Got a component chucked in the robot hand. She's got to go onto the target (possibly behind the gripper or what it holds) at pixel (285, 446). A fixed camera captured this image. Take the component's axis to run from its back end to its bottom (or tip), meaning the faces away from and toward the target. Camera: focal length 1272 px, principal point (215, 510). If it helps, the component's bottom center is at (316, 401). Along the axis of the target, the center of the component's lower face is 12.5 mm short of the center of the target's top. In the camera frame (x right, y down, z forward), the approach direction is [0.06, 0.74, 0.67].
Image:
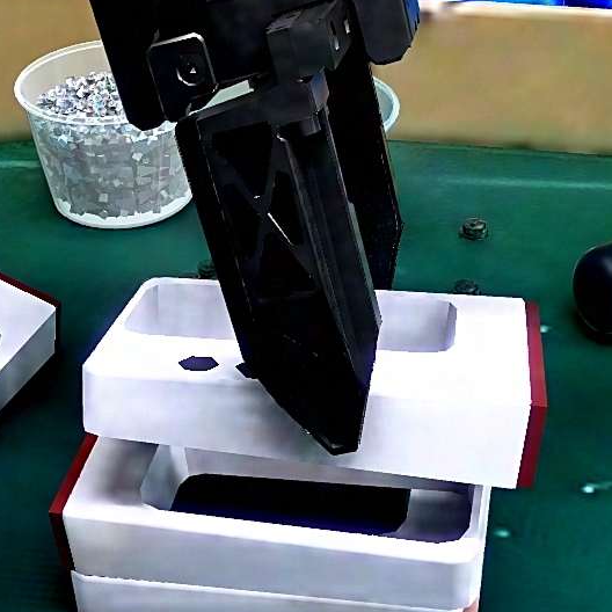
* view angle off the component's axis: 65.8°
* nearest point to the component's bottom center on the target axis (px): (284, 407)
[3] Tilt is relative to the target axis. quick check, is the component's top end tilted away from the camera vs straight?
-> yes
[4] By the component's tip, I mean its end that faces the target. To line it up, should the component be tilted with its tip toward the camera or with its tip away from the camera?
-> Tilt it 13.0° with its tip away from the camera.
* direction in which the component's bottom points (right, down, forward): [-0.05, 0.87, 0.49]
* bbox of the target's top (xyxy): [50, 352, 500, 564]
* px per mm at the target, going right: 4.0
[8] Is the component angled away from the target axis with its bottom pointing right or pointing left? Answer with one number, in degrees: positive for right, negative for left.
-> -5.3
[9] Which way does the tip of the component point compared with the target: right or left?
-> Left
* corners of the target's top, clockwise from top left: (129, 352), (500, 386), (478, 564), (50, 511)
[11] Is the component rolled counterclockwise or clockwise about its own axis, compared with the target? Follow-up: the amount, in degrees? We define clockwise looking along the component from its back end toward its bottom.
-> 2.8° counterclockwise
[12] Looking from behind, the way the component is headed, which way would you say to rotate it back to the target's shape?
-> Clockwise.
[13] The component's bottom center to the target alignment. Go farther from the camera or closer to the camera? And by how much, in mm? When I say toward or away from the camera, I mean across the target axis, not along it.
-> 2.0 mm closer
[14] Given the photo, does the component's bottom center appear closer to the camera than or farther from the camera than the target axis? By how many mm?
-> 2.0 mm farther
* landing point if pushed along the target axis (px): (316, 441)
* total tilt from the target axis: 14.0°
